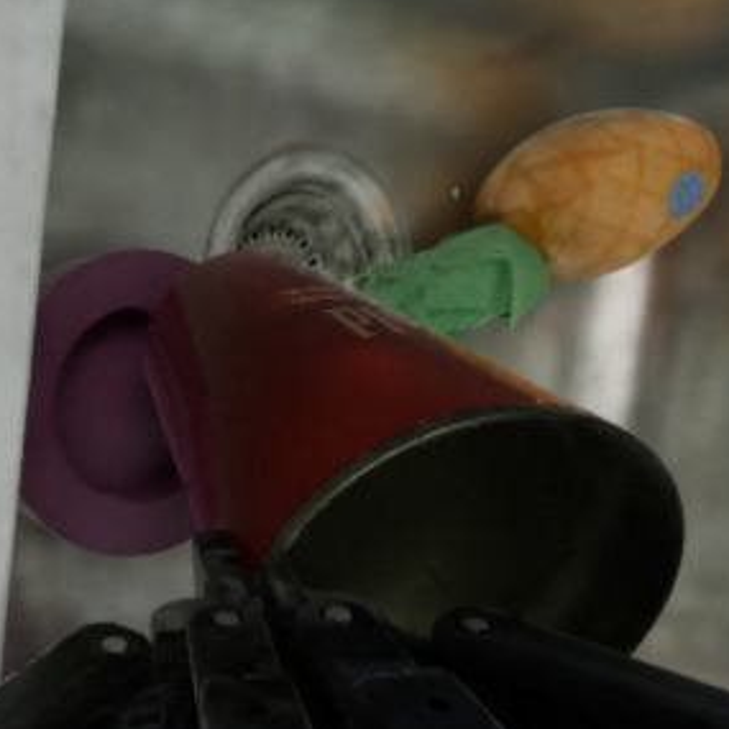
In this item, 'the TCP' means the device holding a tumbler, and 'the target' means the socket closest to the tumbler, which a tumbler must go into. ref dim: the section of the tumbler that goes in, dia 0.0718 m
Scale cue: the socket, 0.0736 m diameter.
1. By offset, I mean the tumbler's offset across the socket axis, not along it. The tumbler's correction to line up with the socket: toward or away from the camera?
Toward
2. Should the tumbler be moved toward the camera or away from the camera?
toward the camera
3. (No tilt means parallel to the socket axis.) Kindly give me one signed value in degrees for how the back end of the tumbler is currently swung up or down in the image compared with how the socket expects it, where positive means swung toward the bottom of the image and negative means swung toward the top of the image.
+22°
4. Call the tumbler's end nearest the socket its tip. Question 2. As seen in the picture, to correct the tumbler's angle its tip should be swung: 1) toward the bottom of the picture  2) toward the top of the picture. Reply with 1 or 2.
1
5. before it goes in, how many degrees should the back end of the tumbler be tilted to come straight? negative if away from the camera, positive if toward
-14°
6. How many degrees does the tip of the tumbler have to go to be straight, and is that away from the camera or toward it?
14°, toward the camera
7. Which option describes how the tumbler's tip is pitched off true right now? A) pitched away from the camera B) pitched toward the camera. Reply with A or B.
A
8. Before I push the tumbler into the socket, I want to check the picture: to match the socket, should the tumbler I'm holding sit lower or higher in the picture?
lower
